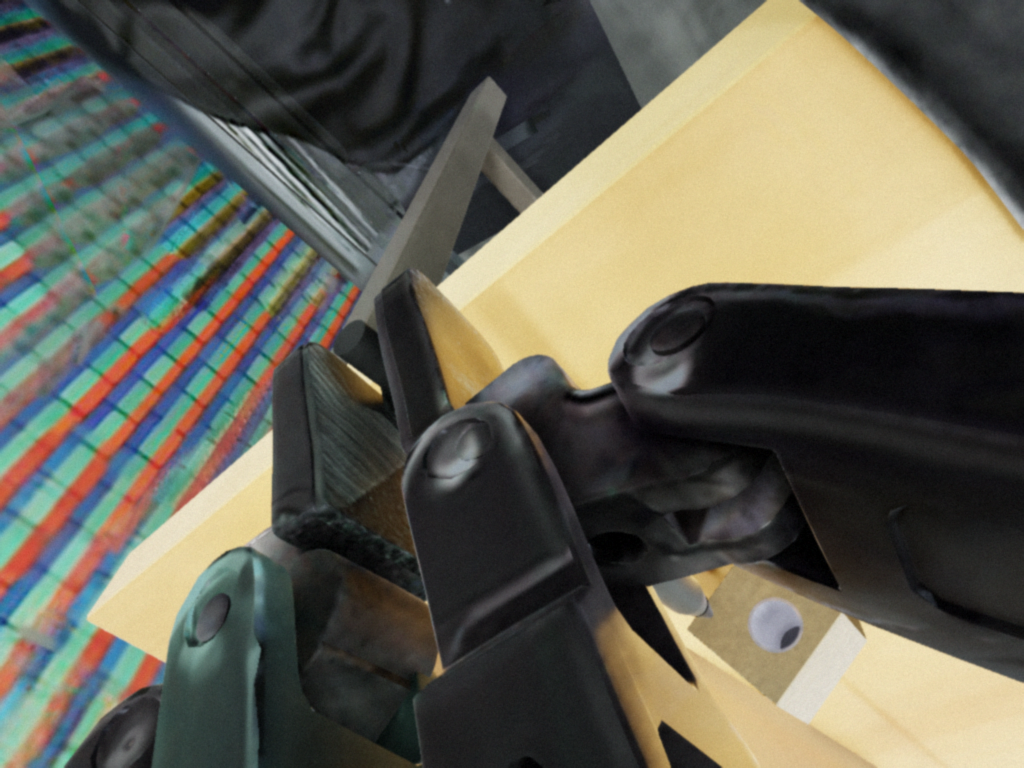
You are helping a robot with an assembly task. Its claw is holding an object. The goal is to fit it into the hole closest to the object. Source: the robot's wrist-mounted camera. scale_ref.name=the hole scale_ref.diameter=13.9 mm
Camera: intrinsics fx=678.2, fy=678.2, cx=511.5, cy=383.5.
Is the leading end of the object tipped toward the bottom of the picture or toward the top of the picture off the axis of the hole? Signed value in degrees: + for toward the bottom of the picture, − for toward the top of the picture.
0.9
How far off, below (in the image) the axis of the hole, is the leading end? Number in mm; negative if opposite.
0.5
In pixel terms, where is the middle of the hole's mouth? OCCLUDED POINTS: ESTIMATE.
(774, 624)
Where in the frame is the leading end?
(709, 614)
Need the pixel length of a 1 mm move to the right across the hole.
3.5
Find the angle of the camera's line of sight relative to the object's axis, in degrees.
24.8 degrees
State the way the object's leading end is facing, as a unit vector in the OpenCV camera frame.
[0.56, 0.50, 0.66]
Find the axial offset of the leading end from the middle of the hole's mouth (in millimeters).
21.3 mm
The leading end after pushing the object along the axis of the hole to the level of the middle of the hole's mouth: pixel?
(735, 633)
